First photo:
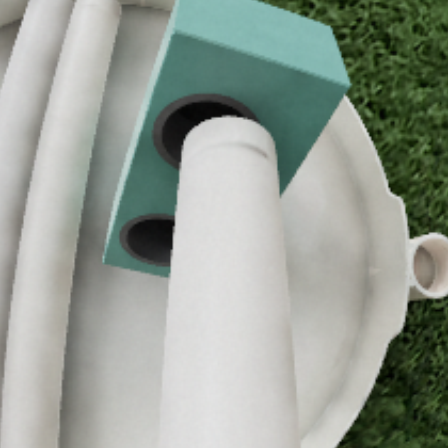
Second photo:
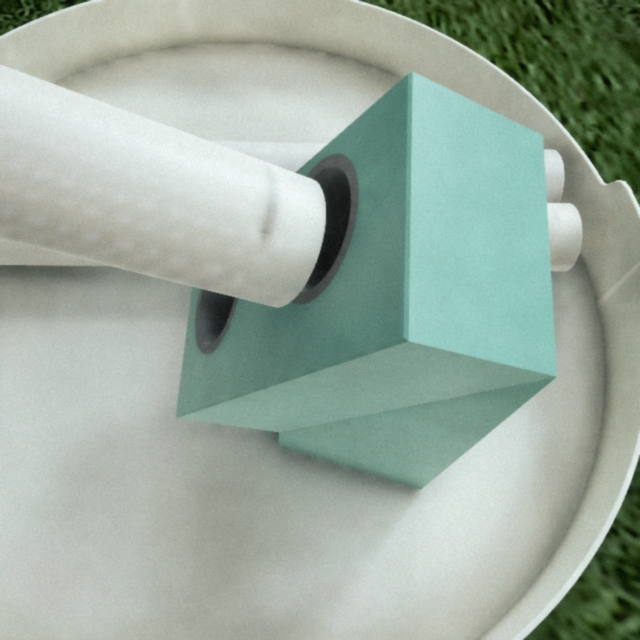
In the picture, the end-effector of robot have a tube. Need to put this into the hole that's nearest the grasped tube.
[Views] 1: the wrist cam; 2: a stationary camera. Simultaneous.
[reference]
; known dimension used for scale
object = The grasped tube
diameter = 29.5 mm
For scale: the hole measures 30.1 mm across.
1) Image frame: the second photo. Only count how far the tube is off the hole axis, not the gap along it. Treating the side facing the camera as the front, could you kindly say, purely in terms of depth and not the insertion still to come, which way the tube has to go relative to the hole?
Toward the back

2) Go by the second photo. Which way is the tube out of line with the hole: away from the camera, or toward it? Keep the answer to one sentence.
It is out of line toward the camera.

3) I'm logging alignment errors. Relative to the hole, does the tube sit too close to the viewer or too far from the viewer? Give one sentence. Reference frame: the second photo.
It sits too close to the viewer.

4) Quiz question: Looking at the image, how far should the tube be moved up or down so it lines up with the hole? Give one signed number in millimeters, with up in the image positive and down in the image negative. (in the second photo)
+4.7 mm
